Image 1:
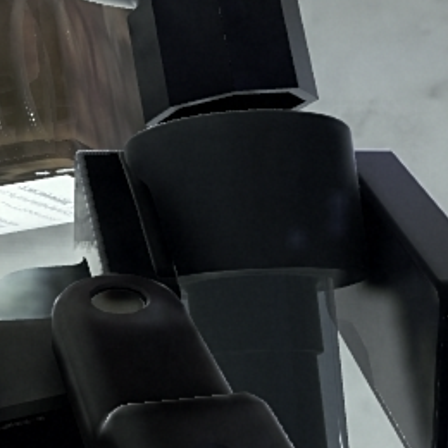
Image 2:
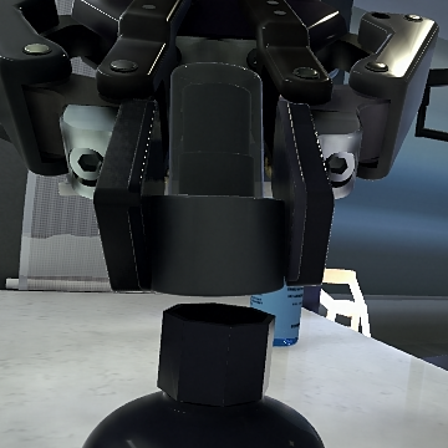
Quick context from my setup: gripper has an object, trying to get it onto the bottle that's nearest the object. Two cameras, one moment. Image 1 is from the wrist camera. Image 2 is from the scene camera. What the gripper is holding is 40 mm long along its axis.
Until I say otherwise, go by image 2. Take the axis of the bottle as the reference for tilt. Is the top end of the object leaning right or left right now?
Left
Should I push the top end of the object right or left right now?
Right
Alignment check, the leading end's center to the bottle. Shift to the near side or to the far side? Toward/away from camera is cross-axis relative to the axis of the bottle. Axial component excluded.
near side
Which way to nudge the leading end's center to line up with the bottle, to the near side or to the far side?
near side
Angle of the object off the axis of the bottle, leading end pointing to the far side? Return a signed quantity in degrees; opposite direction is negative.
-1
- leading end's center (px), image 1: [235, 137]
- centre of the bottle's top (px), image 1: [230, 112]
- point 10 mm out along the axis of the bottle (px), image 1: [245, 193]
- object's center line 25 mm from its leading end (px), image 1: [258, 356]
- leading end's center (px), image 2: [217, 287]
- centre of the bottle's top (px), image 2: [220, 313]
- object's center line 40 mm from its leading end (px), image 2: [217, 74]
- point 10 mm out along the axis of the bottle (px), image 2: [225, 260]
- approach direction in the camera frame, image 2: [-0.11, 0.99, 0.10]
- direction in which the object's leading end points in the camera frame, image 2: [-0.02, 1.00, 0.10]
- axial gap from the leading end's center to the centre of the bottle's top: 4.1 mm
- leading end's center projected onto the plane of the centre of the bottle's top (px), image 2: [215, 308]
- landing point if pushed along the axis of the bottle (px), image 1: [228, 103]
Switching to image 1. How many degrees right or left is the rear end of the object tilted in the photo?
5° left.
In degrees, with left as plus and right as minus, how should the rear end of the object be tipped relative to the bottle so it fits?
-5°
